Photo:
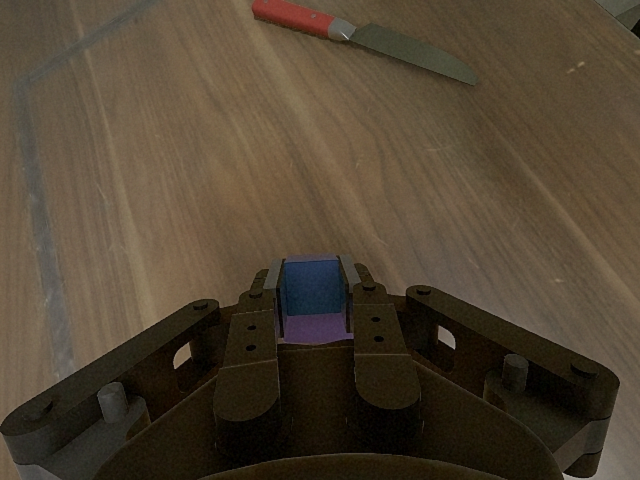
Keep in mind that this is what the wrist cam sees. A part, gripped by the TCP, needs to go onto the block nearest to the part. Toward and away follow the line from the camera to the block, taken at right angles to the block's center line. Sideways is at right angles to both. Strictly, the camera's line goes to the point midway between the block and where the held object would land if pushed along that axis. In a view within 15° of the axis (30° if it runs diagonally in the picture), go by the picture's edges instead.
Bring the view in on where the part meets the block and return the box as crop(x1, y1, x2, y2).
crop(250, 180, 460, 390)
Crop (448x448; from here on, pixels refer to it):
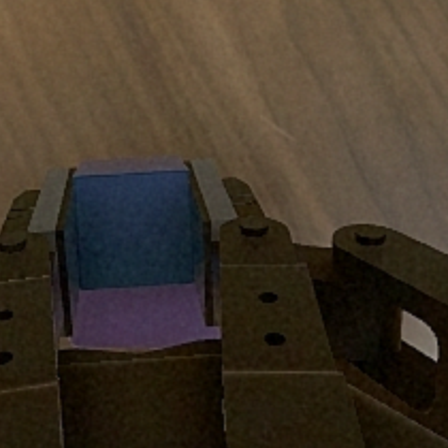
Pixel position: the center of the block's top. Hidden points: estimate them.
(144,264)
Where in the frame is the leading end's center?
(132,207)
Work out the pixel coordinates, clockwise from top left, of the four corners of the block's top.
(72,190), (219,183), (225,347), (68,346)
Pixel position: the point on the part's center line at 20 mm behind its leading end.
(133,225)
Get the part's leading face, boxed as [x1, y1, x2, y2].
[79, 154, 184, 259]
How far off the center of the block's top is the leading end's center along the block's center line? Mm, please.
Hard to tell when looking along the axis: probably 2 to 20 mm. A side view would settle it.
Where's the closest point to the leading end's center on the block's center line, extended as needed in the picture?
(134,261)
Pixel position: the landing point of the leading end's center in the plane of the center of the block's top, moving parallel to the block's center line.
(142,212)
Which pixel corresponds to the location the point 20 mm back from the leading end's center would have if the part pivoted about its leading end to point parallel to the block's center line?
(109,193)
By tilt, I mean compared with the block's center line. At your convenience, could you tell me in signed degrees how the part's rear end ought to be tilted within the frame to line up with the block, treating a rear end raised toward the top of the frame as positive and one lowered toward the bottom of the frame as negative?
+12°
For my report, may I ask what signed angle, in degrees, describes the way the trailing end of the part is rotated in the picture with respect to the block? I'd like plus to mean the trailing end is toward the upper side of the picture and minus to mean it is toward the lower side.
-12°
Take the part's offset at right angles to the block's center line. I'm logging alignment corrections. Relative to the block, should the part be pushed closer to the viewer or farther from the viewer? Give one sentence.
It should be pushed closer to the viewer.
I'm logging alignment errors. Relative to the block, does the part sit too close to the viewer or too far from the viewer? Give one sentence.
It sits too far from the viewer.
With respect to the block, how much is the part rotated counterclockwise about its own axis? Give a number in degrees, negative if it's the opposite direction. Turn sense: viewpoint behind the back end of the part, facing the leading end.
+1
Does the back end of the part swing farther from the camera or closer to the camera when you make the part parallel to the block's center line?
Farther
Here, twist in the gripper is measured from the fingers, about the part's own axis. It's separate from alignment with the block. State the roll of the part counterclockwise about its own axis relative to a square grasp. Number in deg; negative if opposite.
0
